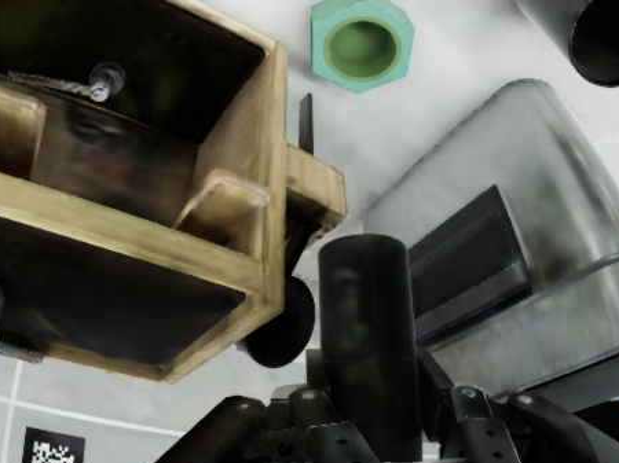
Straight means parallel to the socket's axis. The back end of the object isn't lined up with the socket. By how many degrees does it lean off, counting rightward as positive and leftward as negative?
-3°
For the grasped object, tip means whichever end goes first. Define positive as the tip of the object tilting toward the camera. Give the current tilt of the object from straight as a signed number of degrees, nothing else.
11
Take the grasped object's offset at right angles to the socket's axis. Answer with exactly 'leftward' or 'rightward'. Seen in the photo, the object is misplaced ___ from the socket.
leftward
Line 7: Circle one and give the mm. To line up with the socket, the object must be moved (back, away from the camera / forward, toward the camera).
Forward, toward the camera, 20.2 mm
